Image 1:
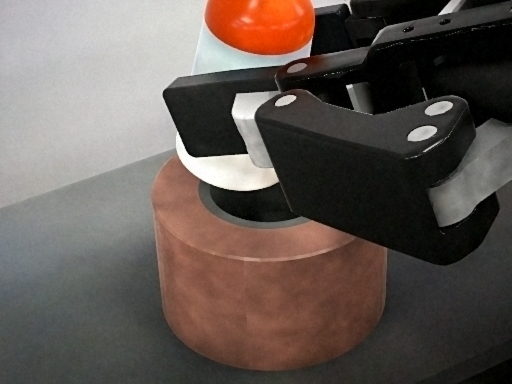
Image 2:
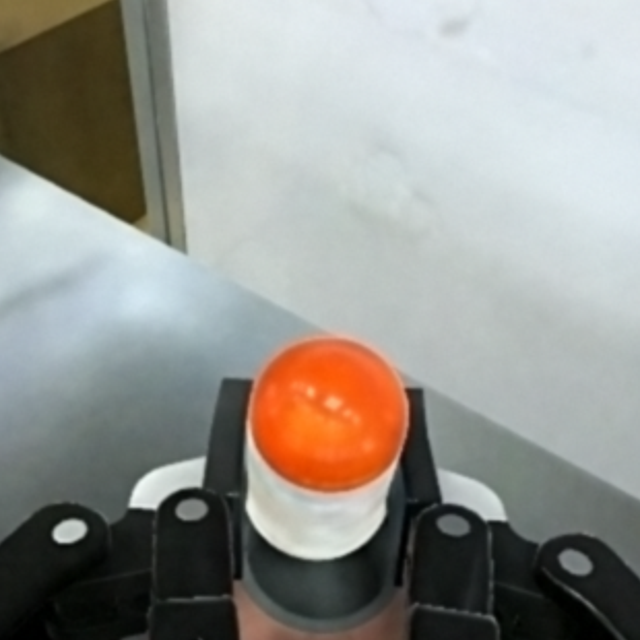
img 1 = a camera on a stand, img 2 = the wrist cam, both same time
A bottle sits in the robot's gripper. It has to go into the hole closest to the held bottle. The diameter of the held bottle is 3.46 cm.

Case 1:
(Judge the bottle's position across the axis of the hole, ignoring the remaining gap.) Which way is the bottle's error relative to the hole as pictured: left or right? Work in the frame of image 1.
Left

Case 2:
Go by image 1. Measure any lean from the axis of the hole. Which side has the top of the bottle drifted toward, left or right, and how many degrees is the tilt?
Right, 11°

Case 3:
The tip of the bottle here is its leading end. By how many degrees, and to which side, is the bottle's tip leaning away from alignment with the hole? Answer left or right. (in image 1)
11 degrees, left

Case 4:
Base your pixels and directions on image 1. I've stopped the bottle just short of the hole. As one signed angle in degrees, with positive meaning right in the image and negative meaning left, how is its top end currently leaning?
11°

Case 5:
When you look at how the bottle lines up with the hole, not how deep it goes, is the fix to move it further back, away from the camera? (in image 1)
No

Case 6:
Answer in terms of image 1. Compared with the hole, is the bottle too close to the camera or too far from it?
Too far

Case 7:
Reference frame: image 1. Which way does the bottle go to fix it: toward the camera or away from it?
Toward the camera, 3.2 mm.

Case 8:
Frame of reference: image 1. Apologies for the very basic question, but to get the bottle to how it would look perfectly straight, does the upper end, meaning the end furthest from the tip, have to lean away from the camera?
Yes

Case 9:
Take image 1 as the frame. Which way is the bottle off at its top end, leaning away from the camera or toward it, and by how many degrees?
Toward the camera, 8°

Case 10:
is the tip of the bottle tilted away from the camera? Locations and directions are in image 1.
yes
